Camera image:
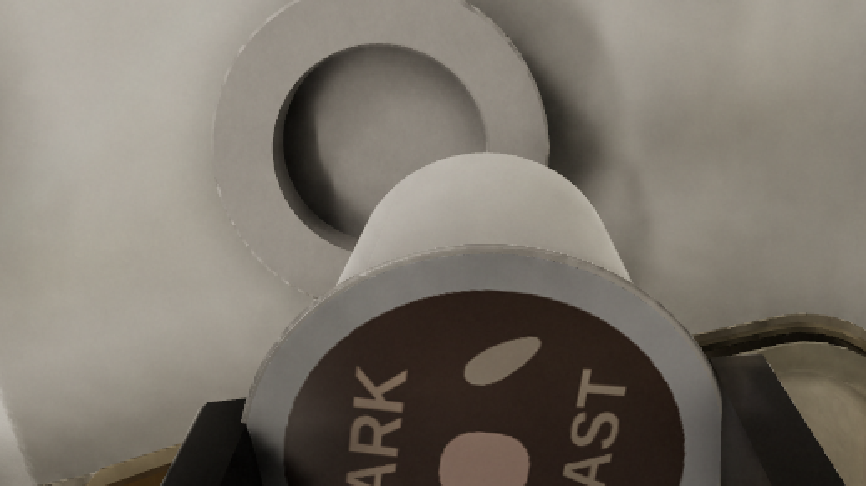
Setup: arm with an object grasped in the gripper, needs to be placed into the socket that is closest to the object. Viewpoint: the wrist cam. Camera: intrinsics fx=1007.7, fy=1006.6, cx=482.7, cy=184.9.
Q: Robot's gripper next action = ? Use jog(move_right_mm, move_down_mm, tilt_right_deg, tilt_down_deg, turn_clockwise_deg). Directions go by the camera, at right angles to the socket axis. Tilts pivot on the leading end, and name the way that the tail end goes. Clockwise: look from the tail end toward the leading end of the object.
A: jog(-19.2, -10.7, 0, -13, 0)
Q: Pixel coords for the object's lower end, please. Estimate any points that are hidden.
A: (484,268)
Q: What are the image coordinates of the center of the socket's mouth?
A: (379,151)
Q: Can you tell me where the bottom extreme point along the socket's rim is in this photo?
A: (381,256)
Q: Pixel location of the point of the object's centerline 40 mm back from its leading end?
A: (484,441)
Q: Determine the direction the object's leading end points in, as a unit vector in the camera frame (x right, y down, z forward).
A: [0.00, -0.40, 0.92]
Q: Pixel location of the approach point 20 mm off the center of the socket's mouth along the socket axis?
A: (367,170)
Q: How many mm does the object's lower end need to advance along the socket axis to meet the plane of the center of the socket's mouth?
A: Unclear when looking along the axis: about 27 to 47 mm. A look from the side would settle it.
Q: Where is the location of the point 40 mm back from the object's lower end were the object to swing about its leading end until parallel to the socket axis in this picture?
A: (484,368)
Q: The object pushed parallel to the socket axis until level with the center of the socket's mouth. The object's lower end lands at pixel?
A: (483,208)
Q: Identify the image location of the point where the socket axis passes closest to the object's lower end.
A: (350,196)
